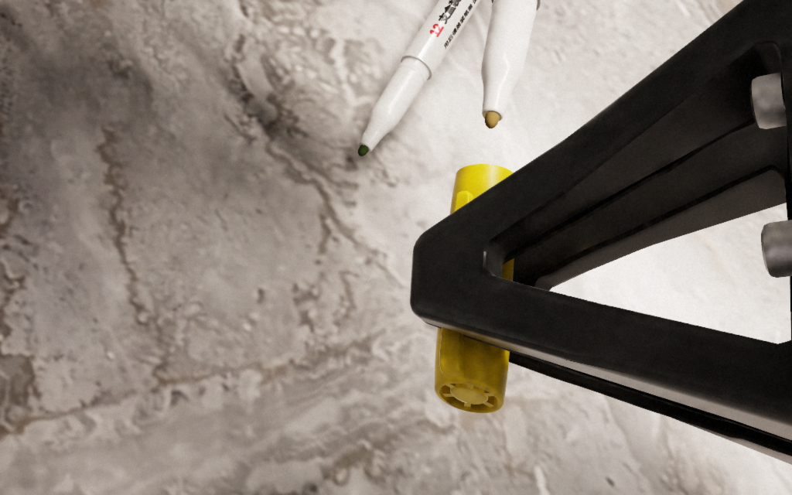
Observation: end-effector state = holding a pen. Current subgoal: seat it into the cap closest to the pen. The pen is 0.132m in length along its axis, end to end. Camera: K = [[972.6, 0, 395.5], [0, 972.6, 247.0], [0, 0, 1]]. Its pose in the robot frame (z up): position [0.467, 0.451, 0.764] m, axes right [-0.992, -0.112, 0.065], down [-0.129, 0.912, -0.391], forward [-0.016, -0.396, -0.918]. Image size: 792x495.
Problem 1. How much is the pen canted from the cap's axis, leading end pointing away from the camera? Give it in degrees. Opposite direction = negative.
-11

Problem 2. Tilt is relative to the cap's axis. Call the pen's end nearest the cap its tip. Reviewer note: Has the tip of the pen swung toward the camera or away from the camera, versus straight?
The tip has swung 11° toward the camera.

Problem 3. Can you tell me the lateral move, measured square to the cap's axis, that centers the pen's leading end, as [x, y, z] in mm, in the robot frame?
[0.1, 0.0, 0.0]
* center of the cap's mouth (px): x=486, y=176

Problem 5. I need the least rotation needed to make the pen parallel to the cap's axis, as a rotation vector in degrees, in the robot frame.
[-10, 0, 7]
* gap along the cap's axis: 9.8 mm
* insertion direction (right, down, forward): [-0.10, 0.94, -0.33]
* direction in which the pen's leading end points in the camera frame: [-0.21, 0.85, -0.49]
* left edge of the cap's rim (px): x=459, y=174
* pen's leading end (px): x=490, y=127
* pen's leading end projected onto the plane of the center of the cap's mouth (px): x=486, y=176

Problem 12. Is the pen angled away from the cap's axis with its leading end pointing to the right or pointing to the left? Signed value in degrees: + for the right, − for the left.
-6
